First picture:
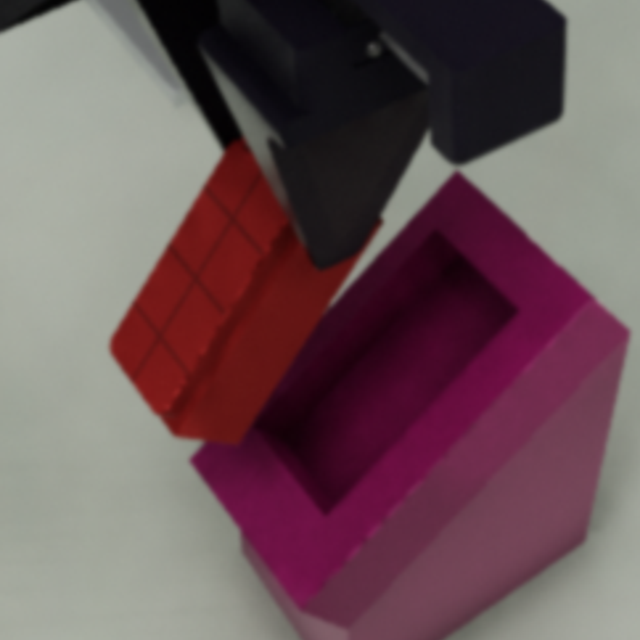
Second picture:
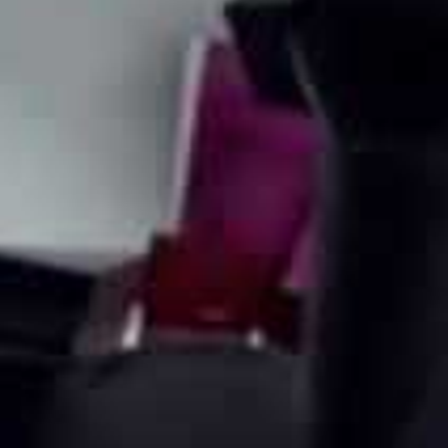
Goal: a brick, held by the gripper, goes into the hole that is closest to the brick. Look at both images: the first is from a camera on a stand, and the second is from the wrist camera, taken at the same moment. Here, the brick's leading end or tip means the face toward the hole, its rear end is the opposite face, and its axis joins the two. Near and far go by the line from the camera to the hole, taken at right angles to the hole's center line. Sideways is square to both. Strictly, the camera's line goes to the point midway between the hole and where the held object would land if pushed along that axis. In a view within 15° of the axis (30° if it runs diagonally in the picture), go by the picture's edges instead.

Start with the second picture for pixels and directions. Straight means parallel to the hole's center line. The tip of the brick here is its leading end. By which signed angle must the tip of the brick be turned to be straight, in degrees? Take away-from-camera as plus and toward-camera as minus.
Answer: +15°
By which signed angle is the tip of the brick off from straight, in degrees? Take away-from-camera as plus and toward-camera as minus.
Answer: -15°
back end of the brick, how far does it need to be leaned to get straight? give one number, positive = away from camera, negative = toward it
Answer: -15°
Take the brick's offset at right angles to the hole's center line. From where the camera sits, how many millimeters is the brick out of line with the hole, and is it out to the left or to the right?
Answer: 14.5 mm, to the left
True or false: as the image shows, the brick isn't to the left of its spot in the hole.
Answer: False
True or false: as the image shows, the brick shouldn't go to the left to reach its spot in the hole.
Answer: True
